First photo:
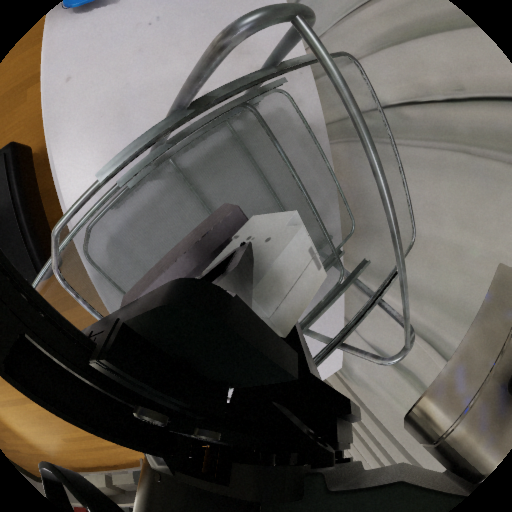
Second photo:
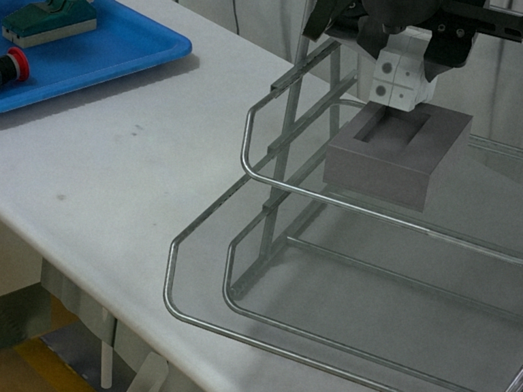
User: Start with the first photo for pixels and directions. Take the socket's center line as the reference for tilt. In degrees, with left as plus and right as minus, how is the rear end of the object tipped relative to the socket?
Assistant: -10.9°
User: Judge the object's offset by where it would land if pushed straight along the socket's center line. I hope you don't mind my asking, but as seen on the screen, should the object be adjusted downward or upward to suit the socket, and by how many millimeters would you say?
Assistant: Downward, 17.6 mm
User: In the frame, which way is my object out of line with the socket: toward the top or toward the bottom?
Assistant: top
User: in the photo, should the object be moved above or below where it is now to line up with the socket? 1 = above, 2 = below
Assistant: 2
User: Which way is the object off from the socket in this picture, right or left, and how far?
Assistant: Right, 17.1 mm
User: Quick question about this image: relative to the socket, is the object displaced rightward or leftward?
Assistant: It's displaced rightward.
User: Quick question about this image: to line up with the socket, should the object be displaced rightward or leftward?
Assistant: It should be displaced leftward.
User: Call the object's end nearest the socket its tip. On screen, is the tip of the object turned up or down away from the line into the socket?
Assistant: down
